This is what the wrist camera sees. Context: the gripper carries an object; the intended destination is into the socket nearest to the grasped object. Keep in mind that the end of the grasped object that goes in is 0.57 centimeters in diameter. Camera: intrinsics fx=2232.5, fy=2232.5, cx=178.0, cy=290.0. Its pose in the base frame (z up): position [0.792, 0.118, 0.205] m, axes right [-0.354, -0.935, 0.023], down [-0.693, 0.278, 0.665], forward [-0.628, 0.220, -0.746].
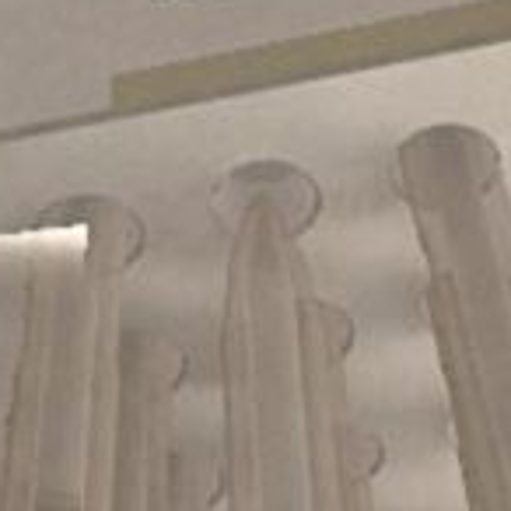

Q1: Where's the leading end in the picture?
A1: (261, 190)

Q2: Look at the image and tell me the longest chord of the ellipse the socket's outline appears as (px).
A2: 102 px

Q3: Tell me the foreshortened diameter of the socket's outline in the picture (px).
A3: 78 px

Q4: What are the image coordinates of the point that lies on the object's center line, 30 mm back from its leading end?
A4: (277, 423)

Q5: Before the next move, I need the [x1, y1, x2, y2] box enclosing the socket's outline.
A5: [215, 163, 316, 241]

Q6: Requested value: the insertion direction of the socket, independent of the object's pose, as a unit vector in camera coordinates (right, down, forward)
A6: [-0.02, -0.67, 0.75]

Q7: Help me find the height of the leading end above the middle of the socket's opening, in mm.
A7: 1 mm

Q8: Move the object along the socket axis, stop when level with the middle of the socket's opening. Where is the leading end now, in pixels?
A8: (261, 181)

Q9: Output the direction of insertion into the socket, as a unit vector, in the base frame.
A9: [0.00, 0.00, -1.00]

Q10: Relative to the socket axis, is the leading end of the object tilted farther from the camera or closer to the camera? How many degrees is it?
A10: Closer, 1°

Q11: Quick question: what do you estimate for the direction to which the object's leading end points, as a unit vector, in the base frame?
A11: [0.02, -0.01, -1.00]

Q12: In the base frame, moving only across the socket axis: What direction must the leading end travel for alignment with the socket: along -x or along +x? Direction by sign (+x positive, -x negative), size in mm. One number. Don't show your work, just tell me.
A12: -3

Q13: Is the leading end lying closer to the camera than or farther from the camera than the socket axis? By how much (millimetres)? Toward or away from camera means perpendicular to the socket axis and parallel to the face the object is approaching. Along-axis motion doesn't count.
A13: Closer, 3 mm

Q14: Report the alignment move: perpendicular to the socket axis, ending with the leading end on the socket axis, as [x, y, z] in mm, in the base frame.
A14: [-2.7, 0.5, 0.0]

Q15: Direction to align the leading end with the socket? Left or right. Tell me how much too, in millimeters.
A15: 0 mm

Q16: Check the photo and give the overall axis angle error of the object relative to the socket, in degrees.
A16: 1°
